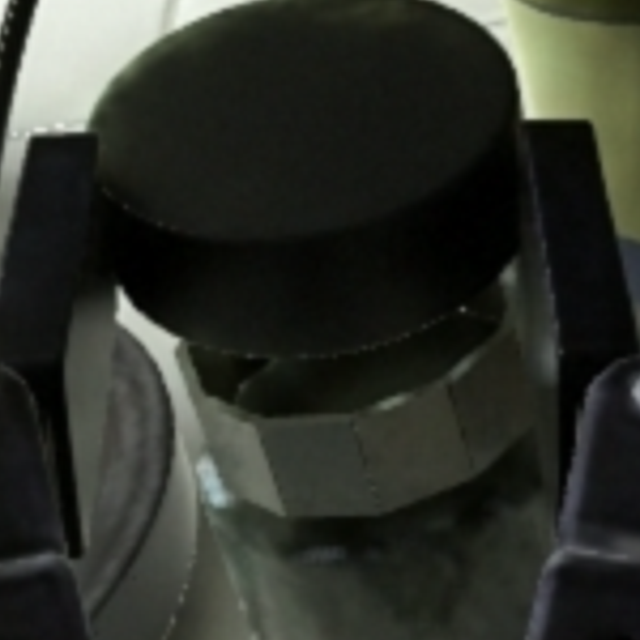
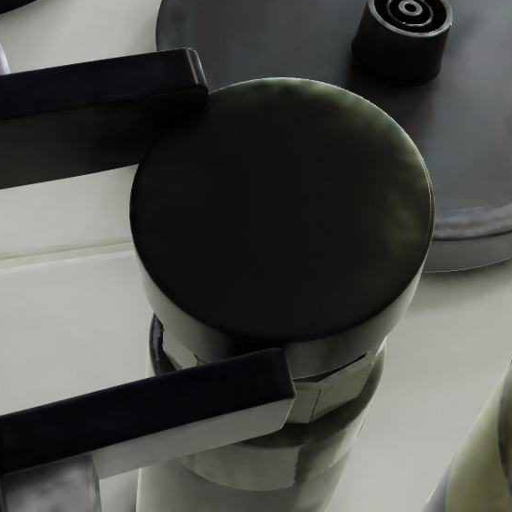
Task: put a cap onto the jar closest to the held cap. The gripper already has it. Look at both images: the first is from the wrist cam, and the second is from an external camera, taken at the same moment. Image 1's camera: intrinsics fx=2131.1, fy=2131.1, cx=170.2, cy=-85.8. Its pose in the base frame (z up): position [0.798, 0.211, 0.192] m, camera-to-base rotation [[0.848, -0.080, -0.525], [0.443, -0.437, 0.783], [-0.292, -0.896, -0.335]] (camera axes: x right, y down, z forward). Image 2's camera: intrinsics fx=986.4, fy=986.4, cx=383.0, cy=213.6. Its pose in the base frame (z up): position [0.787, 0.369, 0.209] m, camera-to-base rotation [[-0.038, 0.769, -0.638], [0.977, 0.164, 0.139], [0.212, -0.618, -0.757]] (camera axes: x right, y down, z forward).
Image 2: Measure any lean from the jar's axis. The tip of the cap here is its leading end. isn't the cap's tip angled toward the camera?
no

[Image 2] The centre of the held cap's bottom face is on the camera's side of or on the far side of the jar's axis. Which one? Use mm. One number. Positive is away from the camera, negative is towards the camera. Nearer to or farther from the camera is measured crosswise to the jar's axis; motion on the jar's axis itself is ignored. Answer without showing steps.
-1

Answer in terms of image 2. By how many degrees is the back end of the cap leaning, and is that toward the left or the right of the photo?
5°, toward the left.
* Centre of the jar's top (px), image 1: (350, 313)
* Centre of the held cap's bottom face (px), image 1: (319, 217)
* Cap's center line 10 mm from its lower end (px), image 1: (302, 138)
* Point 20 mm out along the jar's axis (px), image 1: (299, 150)
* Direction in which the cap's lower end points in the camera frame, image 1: [0.21, 0.85, 0.47]
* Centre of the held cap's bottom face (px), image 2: (282, 246)
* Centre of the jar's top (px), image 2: (282, 289)
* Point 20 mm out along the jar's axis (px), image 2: (300, 215)
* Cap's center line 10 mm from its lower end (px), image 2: (284, 212)
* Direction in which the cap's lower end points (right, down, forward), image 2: [-0.11, 0.52, 0.85]
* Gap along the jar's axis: 13 mm
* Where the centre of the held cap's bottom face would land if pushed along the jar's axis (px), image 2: (271, 293)
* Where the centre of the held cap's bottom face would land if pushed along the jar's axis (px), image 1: (353, 322)
